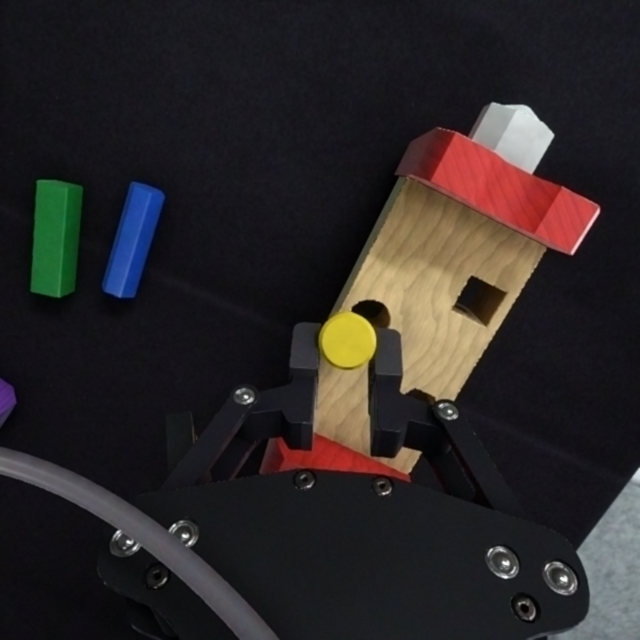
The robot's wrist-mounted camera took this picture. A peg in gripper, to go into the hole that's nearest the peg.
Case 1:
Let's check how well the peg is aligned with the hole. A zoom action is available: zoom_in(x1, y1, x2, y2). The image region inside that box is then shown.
zoom_in(260, 250, 450, 440)
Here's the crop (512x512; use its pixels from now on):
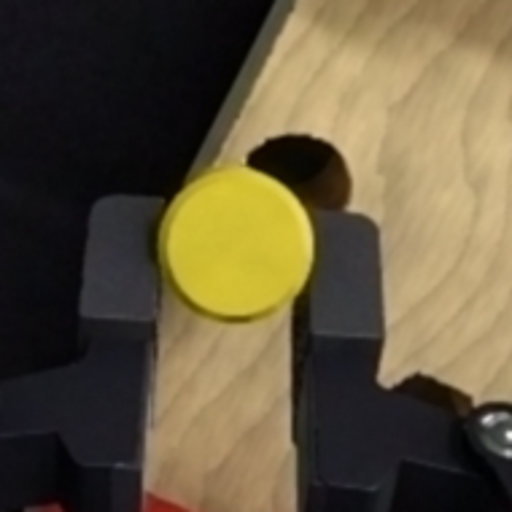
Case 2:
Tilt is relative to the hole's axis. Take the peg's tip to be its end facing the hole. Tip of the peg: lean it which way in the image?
Right
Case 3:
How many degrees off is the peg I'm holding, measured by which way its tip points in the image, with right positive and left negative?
-2.1°
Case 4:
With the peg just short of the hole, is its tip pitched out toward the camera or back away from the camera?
Back away from the camera
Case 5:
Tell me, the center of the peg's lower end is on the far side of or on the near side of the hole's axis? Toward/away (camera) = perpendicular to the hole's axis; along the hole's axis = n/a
Far side
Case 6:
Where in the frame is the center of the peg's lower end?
[228, 220]
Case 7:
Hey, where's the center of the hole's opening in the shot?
[294, 188]
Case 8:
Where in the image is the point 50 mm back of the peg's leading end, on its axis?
[234, 245]
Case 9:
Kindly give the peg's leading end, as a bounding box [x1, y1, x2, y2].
[172, 164, 284, 275]
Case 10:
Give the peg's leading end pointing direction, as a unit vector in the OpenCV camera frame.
[0.03, -0.03, 1.00]
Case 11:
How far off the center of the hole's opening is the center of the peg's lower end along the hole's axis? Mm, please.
7.8 mm
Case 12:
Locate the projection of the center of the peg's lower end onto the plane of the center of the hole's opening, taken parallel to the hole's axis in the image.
[228, 204]
